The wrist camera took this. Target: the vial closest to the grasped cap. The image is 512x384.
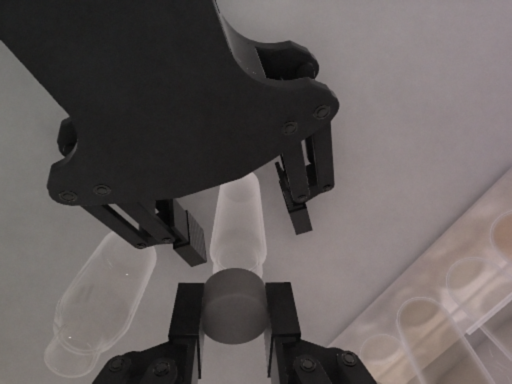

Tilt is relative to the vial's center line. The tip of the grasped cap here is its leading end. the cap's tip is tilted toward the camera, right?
yes
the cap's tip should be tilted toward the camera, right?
no
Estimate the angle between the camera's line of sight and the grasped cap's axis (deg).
43°
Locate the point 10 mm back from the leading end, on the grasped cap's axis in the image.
(234, 315)
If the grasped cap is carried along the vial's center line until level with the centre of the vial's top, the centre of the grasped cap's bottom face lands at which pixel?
(234, 286)
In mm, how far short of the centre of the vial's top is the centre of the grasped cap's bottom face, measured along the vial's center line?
2.7 mm
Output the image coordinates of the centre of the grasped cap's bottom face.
(234, 291)
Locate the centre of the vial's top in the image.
(237, 274)
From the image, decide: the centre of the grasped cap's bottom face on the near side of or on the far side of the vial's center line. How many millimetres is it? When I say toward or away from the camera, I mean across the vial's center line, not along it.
far side, 4.7 mm
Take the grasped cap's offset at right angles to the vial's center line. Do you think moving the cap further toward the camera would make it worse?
No
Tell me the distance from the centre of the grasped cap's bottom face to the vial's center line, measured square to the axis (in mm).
4.8 mm
